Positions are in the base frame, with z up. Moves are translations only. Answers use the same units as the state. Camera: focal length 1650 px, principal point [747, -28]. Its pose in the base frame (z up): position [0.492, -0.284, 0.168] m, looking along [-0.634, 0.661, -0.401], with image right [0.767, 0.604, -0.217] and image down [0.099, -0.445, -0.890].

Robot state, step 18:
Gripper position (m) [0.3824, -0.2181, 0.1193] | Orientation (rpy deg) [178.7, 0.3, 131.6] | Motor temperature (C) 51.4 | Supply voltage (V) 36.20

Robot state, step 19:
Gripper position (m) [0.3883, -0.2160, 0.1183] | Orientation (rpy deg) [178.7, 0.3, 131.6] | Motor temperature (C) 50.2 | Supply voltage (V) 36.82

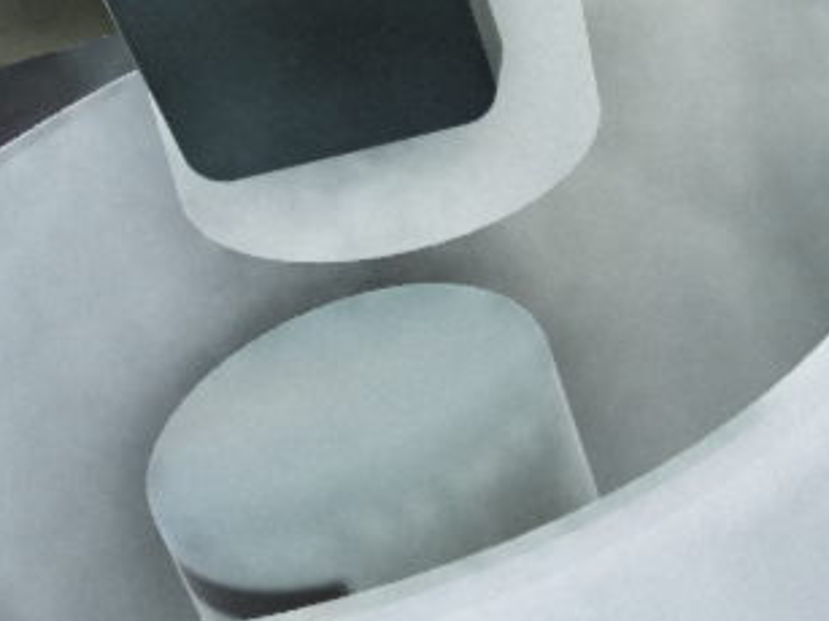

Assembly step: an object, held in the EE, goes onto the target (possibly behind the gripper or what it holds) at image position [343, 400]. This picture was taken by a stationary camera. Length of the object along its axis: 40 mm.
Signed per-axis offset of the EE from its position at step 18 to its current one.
[0.0059, 0.0021, -0.0010]
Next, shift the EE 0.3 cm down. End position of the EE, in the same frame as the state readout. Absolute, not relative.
[0.3883, -0.2160, 0.1153]
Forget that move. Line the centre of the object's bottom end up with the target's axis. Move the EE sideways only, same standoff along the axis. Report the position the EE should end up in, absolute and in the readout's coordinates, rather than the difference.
[0.3852, -0.2268, 0.1183]
